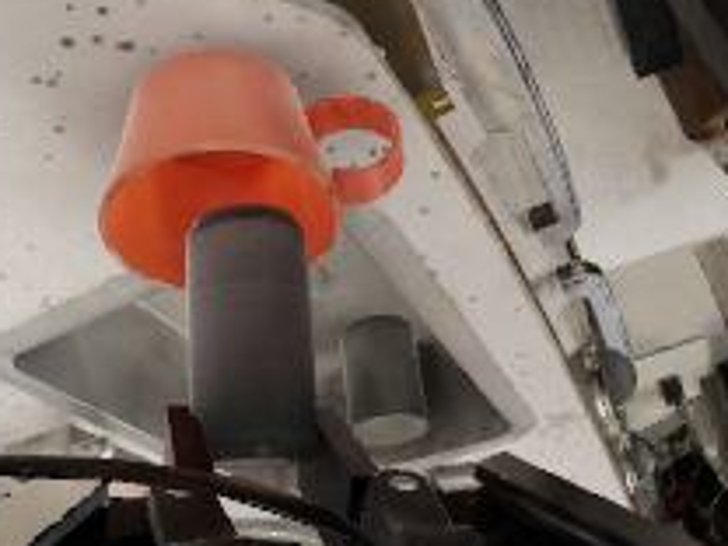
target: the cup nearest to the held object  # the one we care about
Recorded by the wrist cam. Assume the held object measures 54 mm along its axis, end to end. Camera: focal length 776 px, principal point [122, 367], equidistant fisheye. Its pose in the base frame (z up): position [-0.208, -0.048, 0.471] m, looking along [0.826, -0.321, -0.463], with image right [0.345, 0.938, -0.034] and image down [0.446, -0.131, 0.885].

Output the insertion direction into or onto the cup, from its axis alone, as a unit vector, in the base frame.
[0.00, 0.00, -1.00]
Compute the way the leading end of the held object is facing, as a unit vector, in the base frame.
[-0.26, 0.06, -0.96]
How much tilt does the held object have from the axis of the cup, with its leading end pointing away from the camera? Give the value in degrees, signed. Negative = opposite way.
-15
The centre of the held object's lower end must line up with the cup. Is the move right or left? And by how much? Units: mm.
Left, 6 mm
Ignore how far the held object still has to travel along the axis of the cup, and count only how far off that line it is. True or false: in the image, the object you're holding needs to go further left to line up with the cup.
True
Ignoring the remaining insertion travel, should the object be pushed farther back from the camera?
Yes.
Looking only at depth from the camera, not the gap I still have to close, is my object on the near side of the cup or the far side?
It's on the near side.
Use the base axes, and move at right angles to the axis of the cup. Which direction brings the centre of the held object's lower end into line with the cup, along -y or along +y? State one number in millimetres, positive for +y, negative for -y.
-7
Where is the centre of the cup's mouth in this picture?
[221, 229]
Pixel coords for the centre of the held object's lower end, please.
[244, 224]
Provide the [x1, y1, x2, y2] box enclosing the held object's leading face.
[190, 202, 298, 244]
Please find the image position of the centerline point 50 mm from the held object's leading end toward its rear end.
[254, 445]
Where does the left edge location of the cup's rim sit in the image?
[109, 236]
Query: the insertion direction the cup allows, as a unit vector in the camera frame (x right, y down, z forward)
[0.03, -0.89, 0.46]
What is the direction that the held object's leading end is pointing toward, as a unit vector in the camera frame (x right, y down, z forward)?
[0.00, -0.98, 0.22]
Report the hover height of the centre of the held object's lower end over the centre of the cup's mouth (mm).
4 mm
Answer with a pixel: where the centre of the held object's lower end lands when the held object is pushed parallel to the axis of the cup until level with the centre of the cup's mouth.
[243, 212]
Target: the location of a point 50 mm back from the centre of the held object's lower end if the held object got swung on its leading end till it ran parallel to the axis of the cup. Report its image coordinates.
[256, 428]
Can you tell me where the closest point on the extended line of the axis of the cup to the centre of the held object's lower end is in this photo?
[221, 241]
